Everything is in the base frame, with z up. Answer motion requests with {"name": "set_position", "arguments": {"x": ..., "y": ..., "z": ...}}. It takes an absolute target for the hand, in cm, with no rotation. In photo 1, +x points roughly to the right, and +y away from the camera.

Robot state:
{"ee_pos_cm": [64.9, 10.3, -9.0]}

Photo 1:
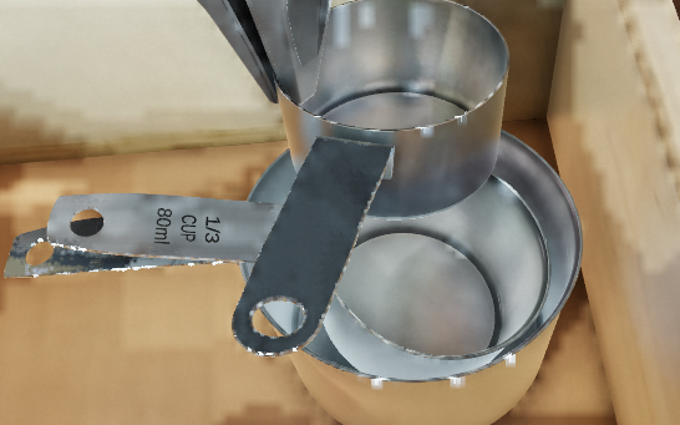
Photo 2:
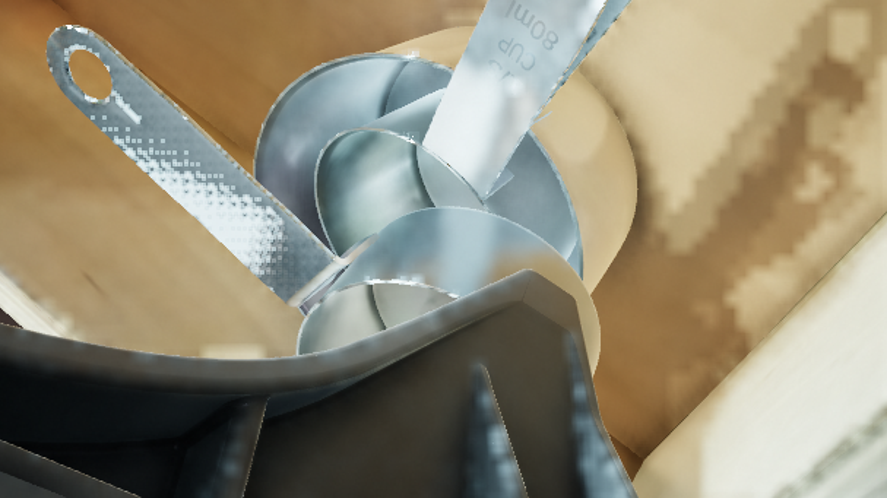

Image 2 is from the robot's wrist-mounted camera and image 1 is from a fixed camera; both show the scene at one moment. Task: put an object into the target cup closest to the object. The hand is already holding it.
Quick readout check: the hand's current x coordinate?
64.9 cm
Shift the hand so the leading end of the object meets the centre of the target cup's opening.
{"name": "set_position", "arguments": {"x": 65.2, "y": 8.1, "z": -9.5}}
